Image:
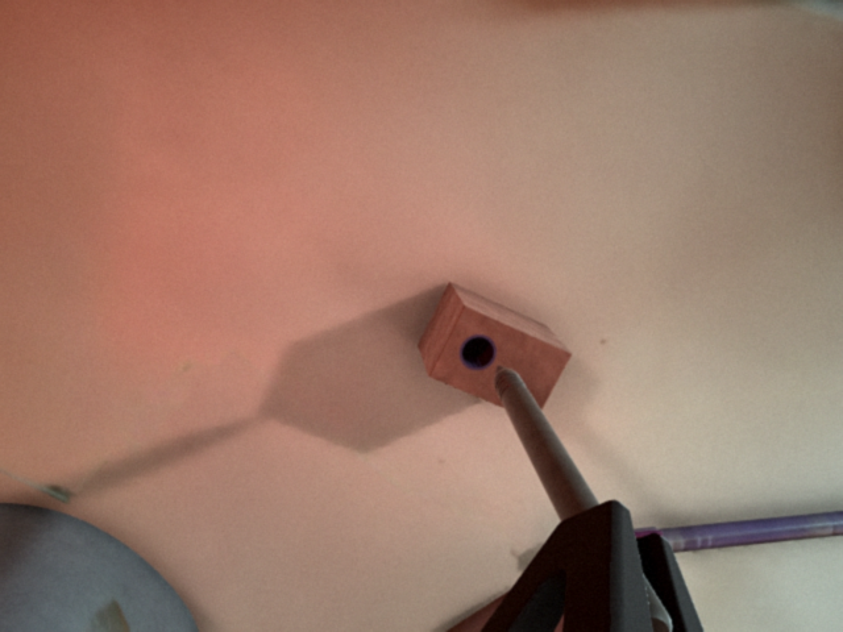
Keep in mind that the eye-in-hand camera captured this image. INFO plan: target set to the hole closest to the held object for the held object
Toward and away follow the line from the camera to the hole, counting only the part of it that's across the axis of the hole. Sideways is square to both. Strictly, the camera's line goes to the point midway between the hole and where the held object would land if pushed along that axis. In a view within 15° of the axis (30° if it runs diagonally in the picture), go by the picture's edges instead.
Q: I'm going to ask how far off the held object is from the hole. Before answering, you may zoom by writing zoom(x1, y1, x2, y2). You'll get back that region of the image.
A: zoom(430, 300, 570, 440)
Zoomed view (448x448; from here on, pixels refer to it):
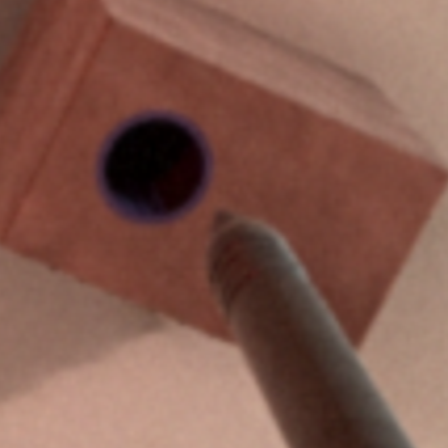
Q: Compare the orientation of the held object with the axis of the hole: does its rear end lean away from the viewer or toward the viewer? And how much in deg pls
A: Toward, 4.1°
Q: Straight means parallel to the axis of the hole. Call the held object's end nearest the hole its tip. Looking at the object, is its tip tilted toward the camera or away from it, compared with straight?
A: away
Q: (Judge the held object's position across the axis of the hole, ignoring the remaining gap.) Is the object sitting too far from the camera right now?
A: Yes
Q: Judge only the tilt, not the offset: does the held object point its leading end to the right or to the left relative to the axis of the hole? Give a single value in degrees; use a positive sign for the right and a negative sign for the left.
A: 0.8
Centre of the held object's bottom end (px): (218, 212)
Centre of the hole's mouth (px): (154, 168)
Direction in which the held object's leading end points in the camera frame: [-0.06, -0.22, 0.97]
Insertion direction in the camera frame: [-0.11, -0.27, 0.96]
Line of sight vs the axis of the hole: 21.3°
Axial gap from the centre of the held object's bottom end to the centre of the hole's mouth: 7.6 mm
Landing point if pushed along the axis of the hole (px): (203, 187)
